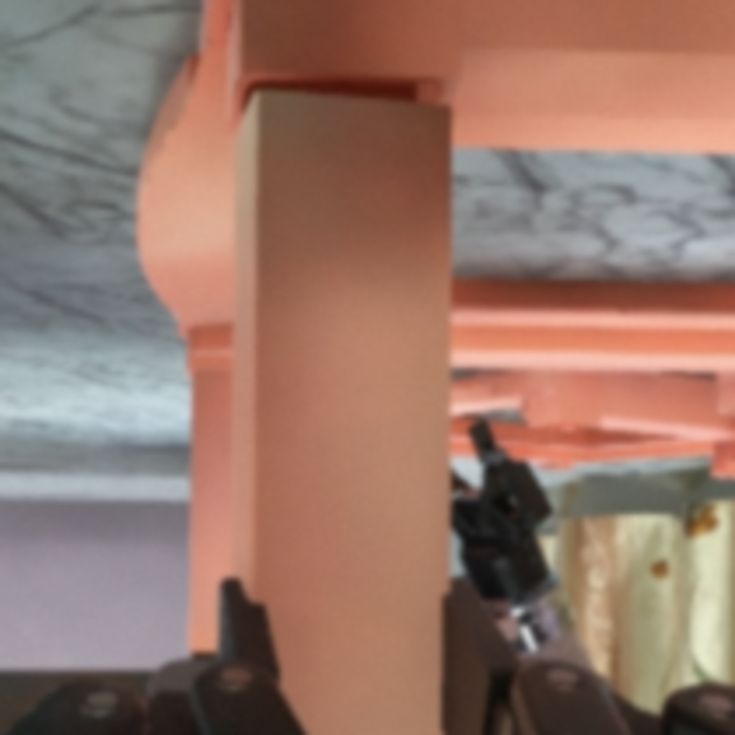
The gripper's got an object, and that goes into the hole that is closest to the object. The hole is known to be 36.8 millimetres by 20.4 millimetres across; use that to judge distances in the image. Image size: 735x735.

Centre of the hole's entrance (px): (338, 107)
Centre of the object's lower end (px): (339, 123)
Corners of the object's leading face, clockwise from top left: (255, 88), (455, 105), (412, 152), (232, 139)
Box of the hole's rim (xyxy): [236, 77, 452, 133]
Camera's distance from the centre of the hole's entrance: 19.2 cm
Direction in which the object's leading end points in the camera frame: [0.01, -1.00, 0.02]
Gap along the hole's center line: 5 mm
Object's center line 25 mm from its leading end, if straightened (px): (338, 258)
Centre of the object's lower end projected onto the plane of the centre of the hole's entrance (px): (339, 96)
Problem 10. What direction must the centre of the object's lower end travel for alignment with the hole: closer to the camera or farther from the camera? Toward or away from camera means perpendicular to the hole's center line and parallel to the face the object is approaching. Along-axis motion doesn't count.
Farther
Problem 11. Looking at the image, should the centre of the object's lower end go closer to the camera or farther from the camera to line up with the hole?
Farther
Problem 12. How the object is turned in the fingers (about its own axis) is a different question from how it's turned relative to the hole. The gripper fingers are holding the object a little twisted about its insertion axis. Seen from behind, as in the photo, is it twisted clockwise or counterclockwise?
Clockwise
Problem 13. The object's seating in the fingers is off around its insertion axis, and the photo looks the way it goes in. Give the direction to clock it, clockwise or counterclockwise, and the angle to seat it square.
counterclockwise, 7°
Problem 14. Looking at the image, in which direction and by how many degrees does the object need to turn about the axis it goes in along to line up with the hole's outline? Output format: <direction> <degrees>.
counterclockwise 7
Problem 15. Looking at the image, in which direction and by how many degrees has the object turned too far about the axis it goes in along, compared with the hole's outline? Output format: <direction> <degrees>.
clockwise 7
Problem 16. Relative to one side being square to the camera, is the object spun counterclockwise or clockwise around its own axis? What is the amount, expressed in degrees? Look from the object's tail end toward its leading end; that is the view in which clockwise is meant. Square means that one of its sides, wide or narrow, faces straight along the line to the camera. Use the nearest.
18° clockwise
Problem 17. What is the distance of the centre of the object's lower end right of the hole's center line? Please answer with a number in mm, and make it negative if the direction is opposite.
0
